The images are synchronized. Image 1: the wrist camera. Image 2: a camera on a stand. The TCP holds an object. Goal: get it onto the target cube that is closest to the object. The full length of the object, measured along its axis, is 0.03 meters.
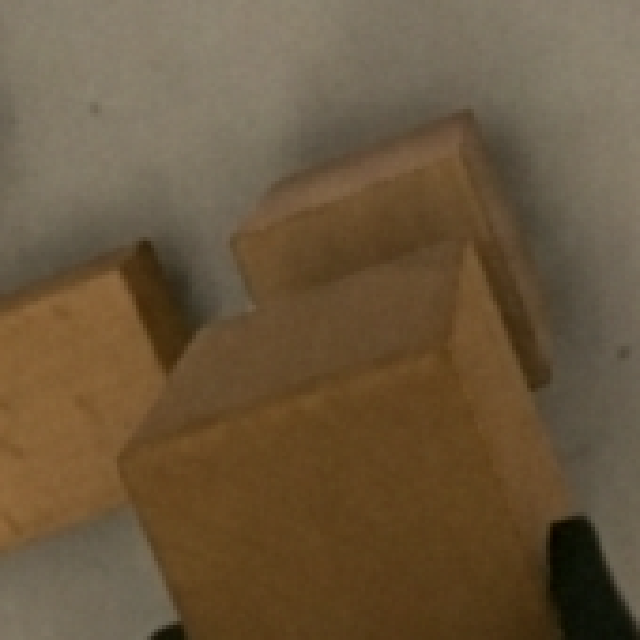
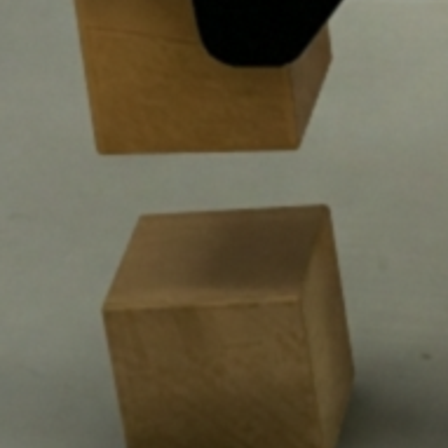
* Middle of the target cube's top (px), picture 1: [388, 312]
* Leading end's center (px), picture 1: [384, 413]
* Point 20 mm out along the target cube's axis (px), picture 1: [369, 373]
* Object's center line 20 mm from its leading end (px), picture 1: [359, 509]
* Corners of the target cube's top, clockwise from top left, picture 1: [222, 239], [460, 149], [556, 386], [318, 472]
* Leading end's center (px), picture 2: [217, 108]
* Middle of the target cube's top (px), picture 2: [216, 253]
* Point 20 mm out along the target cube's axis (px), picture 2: [196, 131]
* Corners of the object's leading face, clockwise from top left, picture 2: [138, 66], [334, 60], [300, 153], [95, 157]
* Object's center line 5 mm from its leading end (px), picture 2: [212, 77]
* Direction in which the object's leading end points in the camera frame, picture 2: [0.10, 0.90, 0.42]
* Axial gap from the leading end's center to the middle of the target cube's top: 23 mm
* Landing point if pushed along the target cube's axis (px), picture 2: [240, 249]
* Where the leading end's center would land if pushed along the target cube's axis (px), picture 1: [404, 337]
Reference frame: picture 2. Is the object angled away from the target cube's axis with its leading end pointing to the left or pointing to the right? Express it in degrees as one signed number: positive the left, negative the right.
1
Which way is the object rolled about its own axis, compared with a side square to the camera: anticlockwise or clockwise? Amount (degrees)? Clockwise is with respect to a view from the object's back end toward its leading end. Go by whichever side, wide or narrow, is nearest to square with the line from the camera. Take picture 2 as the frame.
14 degrees clockwise
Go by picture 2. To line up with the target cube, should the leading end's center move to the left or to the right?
Left
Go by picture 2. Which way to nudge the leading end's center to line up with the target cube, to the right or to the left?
Left
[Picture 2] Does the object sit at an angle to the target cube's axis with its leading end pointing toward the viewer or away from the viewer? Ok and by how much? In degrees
1 degree away
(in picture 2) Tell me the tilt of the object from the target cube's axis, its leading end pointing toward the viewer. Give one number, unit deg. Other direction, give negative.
-1
